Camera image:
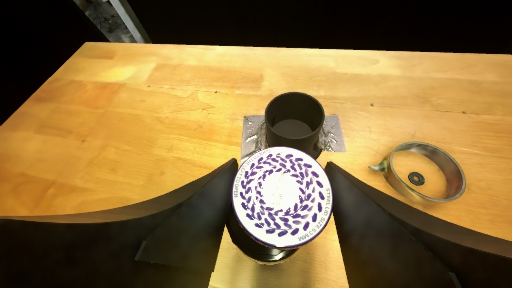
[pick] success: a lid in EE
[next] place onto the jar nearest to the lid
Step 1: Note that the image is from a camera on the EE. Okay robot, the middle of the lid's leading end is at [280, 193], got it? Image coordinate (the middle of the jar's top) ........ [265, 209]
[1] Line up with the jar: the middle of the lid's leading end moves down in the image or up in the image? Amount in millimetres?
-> 9.2 mm down
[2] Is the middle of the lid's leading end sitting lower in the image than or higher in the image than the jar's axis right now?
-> higher
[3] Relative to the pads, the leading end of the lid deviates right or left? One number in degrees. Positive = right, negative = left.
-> 0
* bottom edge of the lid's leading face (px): [284, 249]
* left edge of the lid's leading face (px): [232, 194]
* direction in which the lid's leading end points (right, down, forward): [0.10, 0.50, 0.86]
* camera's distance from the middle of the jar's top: 13.2 cm
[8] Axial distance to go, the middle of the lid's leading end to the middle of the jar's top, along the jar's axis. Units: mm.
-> Can't tell exactly from nearly end-on: roughly 1 to 15 mm. A look from the side would settle it.
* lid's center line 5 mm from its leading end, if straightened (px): [280, 191]
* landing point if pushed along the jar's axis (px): [280, 195]
